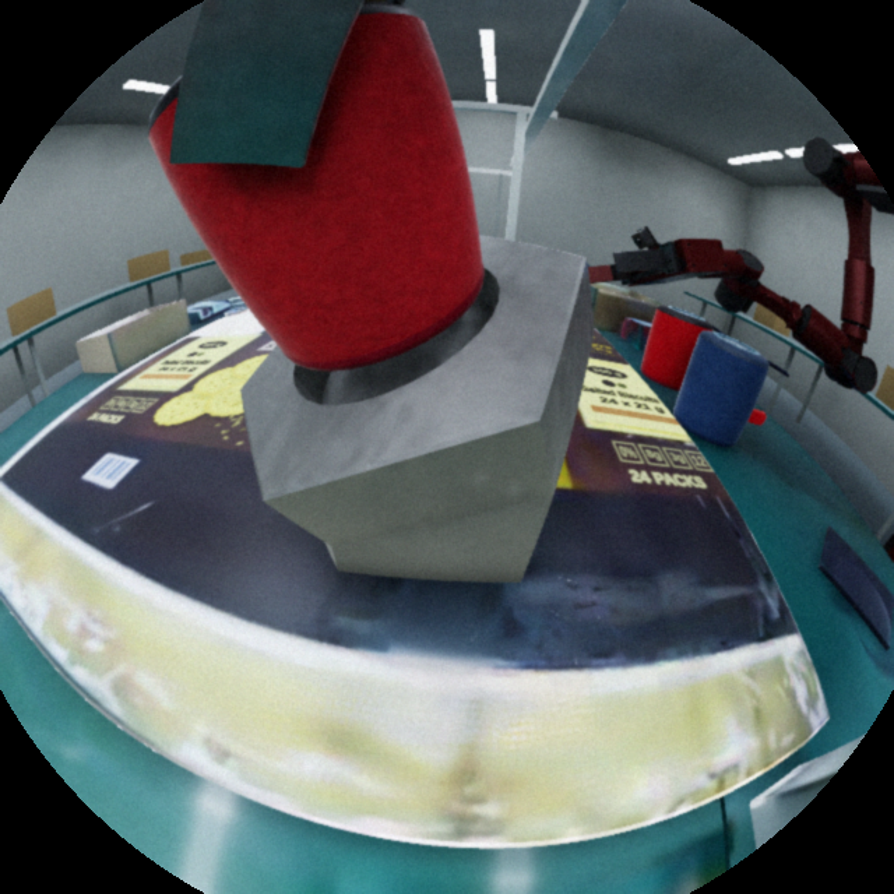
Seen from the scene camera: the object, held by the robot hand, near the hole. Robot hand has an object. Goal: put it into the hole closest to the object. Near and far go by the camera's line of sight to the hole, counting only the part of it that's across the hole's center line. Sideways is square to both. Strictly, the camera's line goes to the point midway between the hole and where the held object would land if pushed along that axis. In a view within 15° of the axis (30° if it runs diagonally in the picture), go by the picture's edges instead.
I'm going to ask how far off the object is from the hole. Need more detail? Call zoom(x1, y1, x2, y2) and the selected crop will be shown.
zoom(110, 30, 540, 460)
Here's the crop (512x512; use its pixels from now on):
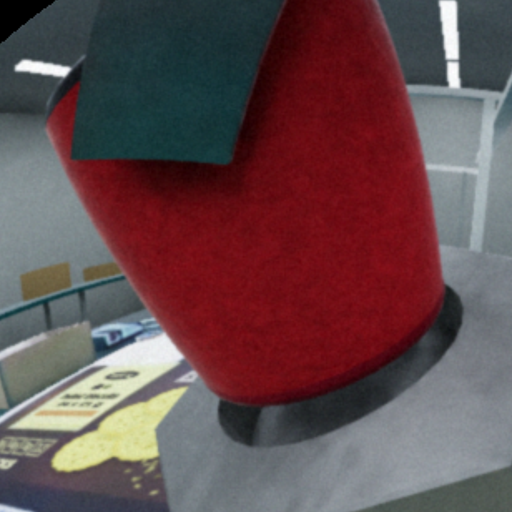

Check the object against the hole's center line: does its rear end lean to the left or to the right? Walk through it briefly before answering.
Leading end at (317, 317)
50 mm back along its center line: (251, 160)
If it were straight, that would be at (233, 168)
The difference has a component of 18.8 px to the right
At about 4.19 px/mm, that's 18.8 / 4.19 = 4.5 mm
Its rear end leans asin(4.5 / 50) = 5° that way, so its leading end points to the left
So: right

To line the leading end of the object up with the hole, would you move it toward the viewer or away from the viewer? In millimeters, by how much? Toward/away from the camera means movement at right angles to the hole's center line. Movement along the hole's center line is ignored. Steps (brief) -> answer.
Leading end at (317, 317), hole at (329, 344)
Gap along the axis ≈ 7.2 mm
Pushed straight in, it lands at (328, 336)
Its miss has a component of 7.2 px away from the viewer
Scale that way ≈ 1.42 px/mm
Offset = 7.2 / 1.42 = 5.1 mm
So: toward, 5.1 mm

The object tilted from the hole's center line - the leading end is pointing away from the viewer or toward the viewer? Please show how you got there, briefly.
If it were straight, the object would be seen about 68° from end-on
It's seen about 62° from end-on
Its rear end leans 68 - 62 = 6° toward the viewer, so its leading end points away from the viewer
So: away

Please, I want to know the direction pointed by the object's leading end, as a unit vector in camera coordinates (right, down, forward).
[0.22, 0.53, 0.82]

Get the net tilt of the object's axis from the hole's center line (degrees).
8 degrees
